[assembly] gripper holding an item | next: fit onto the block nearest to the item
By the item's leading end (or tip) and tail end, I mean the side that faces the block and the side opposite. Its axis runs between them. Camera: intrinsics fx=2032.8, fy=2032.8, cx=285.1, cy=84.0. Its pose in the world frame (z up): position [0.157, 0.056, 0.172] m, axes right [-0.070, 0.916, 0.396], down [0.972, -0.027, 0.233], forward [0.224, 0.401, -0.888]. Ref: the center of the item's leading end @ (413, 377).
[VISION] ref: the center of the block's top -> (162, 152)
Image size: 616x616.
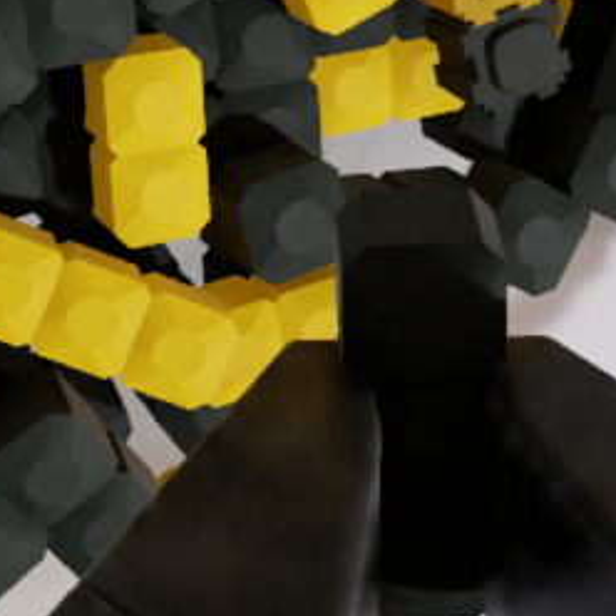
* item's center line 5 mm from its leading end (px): (422, 425)
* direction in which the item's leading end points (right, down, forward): [-0.03, -0.38, 0.92]
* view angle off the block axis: 26°
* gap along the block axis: 39.6 mm
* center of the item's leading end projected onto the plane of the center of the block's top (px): (168, 180)
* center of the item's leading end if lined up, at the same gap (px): (407, 340)
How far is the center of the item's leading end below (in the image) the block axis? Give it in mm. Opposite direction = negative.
+2.2
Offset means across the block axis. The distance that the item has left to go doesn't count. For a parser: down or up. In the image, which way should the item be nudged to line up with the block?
up
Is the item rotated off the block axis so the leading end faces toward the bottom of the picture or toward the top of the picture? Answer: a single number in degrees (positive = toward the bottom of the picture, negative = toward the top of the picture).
-8
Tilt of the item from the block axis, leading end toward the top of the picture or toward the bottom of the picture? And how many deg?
8° up
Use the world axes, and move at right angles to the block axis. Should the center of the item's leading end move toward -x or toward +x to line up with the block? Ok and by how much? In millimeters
2.2 mm -x
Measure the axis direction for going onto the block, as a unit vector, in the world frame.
[0.00, 0.00, -1.00]
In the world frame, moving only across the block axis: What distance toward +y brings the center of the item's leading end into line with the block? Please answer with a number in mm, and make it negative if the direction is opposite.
-0.6
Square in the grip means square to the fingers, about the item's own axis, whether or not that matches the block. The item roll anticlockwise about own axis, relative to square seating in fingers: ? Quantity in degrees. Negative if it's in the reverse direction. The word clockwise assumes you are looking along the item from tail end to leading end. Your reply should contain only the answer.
+1
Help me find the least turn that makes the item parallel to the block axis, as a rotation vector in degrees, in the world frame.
[-21, -10, 0]
